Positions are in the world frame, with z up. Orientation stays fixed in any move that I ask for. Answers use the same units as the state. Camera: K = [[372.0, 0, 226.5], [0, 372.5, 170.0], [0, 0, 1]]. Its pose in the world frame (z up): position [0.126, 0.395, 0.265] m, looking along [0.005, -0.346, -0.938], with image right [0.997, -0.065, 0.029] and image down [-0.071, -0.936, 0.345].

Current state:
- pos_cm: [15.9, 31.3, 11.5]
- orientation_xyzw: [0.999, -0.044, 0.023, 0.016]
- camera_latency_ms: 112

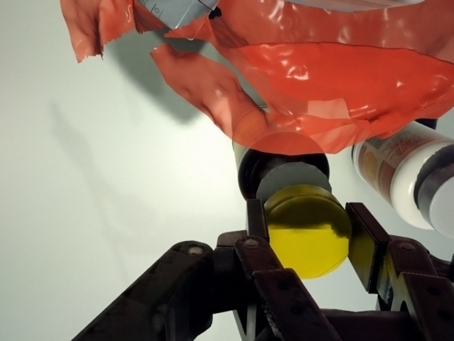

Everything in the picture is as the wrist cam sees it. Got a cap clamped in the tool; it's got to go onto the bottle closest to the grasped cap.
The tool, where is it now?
[15.9, 31.3, 11.5]
